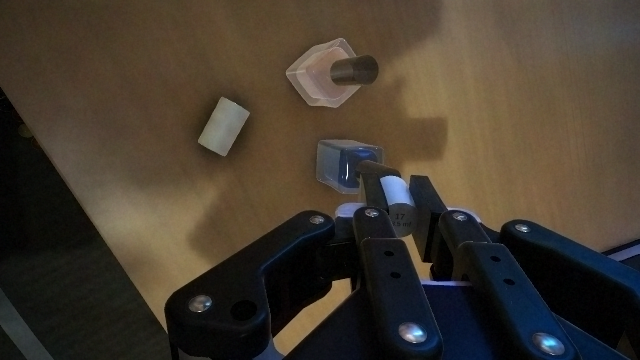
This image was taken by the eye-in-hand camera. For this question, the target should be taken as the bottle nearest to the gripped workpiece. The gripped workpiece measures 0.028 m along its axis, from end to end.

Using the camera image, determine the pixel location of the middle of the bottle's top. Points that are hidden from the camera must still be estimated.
[390, 181]
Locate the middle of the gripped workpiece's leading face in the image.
[389, 192]
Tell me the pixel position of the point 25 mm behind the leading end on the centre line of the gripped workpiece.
[398, 217]
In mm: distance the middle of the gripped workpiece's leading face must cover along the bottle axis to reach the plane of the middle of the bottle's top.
7.0 mm
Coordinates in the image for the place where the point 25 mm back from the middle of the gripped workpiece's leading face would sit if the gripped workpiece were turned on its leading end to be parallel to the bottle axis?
[423, 206]
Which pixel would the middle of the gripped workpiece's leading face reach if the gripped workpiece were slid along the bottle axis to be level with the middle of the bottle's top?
[382, 189]
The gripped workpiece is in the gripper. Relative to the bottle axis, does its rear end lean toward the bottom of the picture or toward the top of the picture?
down
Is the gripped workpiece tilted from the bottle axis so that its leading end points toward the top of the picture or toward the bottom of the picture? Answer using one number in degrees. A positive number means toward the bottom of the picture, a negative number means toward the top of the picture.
-19
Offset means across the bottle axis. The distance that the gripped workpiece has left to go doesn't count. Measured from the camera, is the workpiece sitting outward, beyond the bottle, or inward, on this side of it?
Inward
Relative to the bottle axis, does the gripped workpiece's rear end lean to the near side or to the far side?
near side
